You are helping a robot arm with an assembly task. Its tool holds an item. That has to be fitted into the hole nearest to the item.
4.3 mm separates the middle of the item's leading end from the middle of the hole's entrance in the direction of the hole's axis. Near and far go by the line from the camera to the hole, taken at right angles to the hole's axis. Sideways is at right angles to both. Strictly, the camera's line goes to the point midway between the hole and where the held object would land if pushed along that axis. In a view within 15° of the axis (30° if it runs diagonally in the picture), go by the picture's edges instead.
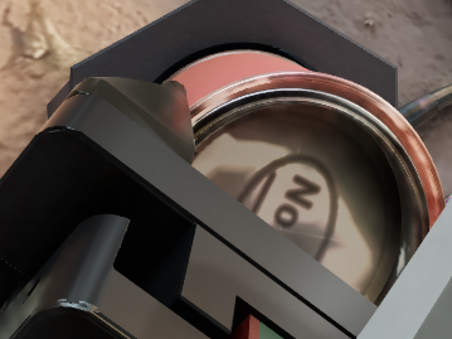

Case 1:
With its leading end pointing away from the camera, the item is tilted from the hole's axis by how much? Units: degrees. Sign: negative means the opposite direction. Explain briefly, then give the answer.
If it were straight, the item would be seen about 16° from end-on
It's seen about 18° from end-on
Its rear end leans 18 - 16 = 2° further from the camera, so its leading end points nearer to the camera
=> -2

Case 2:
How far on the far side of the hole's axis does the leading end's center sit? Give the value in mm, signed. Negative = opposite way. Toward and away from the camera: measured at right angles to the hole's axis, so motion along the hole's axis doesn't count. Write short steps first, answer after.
Leading end at (240,167), hole at (239,165)
Gap along the axis ≈ 4.3 mm
Pushed straight in, it lands at (239,164)
Its miss has a component of 1.3 px nearer to the camera
Scale that way ≈ 2.89 px/mm
Offset = 1.3 / 2.89 = 0.4 mm
=> -0.4

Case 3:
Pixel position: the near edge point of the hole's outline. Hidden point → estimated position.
(188,54)

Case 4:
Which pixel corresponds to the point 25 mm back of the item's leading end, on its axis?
(253,192)

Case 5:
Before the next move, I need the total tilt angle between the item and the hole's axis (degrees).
3
